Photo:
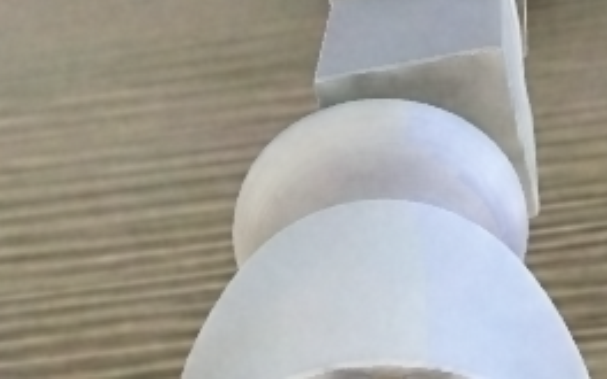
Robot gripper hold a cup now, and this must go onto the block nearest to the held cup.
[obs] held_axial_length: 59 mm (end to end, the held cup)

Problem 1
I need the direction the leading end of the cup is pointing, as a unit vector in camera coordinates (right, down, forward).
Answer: [0.00, -0.31, 0.95]

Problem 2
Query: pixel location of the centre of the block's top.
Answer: [427, 153]

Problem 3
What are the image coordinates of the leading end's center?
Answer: [380, 226]

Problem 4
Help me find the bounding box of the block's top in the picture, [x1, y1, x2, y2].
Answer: [308, 48, 542, 252]

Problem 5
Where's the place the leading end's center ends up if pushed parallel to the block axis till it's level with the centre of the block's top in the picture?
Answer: [386, 165]

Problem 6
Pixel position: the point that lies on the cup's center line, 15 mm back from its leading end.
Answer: [382, 293]

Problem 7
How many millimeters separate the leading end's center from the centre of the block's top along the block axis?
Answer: 15.7 mm

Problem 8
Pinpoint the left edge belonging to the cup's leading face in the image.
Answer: [233, 220]

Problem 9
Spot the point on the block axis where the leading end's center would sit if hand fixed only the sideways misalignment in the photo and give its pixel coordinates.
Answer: [424, 213]

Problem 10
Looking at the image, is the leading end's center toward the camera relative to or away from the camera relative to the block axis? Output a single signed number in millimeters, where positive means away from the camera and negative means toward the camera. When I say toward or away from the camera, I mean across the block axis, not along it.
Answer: 2.6

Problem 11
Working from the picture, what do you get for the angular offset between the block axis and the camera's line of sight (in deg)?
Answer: 31
